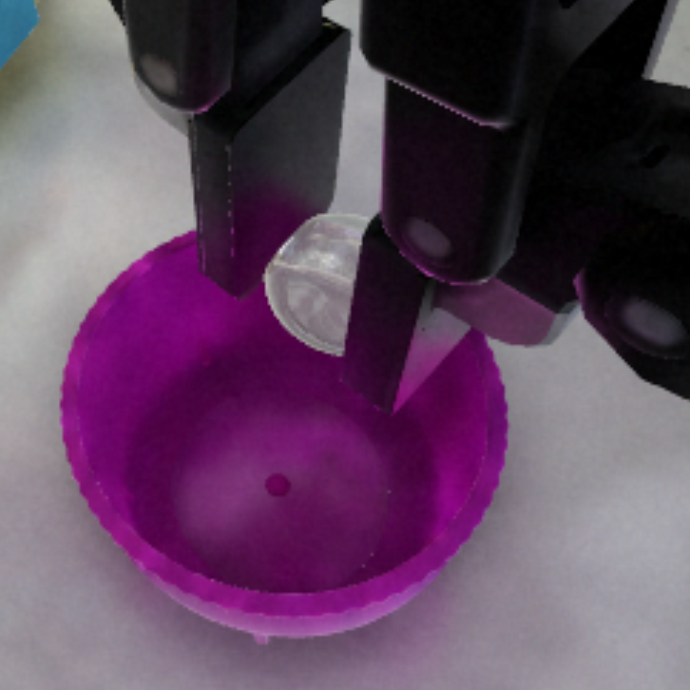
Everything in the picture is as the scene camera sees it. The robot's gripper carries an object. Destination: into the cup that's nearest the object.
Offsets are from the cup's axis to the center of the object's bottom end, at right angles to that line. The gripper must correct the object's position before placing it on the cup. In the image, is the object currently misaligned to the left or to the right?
To the right

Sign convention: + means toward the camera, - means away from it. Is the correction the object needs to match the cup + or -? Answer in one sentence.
The correction is +.

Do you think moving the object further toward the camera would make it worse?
No
